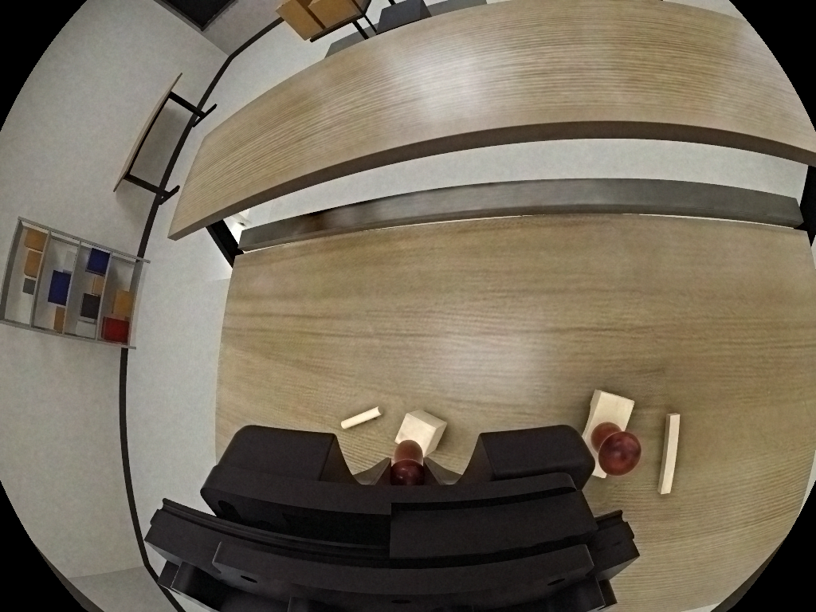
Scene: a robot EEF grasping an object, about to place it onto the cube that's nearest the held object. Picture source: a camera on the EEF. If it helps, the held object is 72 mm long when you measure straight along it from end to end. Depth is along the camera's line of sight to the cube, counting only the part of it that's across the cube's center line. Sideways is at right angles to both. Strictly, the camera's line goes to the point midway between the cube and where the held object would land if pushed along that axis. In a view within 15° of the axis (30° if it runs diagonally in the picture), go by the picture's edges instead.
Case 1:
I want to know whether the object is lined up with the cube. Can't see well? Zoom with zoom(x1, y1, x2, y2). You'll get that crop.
zoom(310, 340, 540, 570)
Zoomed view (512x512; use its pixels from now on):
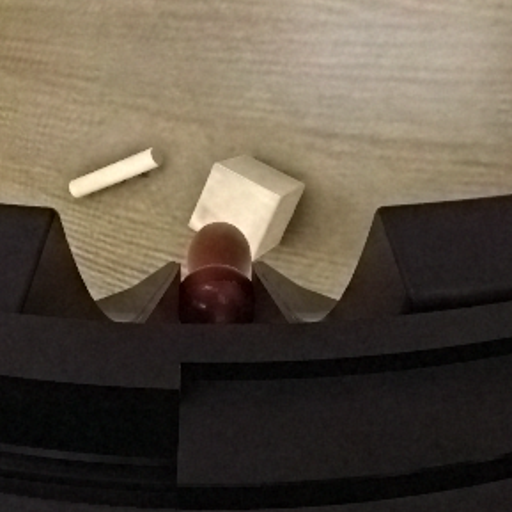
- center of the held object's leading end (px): (219, 247)
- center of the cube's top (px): (232, 213)
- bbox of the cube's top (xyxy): [186, 162, 281, 263]
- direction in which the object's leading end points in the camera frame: [0.01, 0.26, 0.97]
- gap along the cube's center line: 38.2 mm
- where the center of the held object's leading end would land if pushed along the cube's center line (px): (263, 223)
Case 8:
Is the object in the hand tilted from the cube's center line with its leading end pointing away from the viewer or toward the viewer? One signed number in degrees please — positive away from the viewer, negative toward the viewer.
23
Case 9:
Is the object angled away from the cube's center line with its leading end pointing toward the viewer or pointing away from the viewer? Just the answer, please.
away
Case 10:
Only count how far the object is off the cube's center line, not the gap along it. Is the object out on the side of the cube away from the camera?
No
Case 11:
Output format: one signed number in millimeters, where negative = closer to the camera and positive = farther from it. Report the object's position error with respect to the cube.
-9.3
